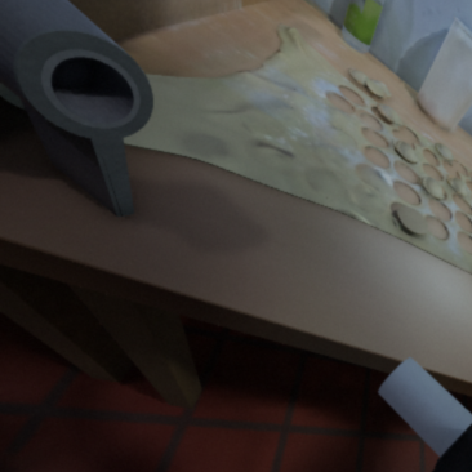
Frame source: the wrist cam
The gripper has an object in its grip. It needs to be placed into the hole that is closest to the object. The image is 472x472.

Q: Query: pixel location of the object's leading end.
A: (394, 374)
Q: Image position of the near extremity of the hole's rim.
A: (62, 61)
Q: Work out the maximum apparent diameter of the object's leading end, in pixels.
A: 48
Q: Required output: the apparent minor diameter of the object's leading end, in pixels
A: 7
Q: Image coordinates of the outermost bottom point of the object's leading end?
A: (378, 392)
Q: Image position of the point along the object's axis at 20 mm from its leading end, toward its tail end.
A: (423, 402)
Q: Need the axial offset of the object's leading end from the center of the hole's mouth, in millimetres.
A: 189.4
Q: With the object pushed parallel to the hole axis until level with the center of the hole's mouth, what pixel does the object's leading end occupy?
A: (72, 100)
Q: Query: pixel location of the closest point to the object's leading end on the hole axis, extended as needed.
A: (405, 360)
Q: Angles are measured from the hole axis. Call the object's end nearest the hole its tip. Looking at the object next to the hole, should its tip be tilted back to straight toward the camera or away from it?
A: Its tip should be tilted back toward the camera.
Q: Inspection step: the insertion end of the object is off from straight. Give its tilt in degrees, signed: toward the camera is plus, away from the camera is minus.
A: -21°
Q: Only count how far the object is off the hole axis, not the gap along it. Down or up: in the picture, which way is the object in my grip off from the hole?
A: down
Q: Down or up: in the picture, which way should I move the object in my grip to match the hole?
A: up
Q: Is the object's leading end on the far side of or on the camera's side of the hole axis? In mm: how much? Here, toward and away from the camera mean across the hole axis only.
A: 2.3 mm to the camera's side
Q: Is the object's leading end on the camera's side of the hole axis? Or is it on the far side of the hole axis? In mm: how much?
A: 2.3 mm to the camera's side
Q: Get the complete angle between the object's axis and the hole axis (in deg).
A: 22
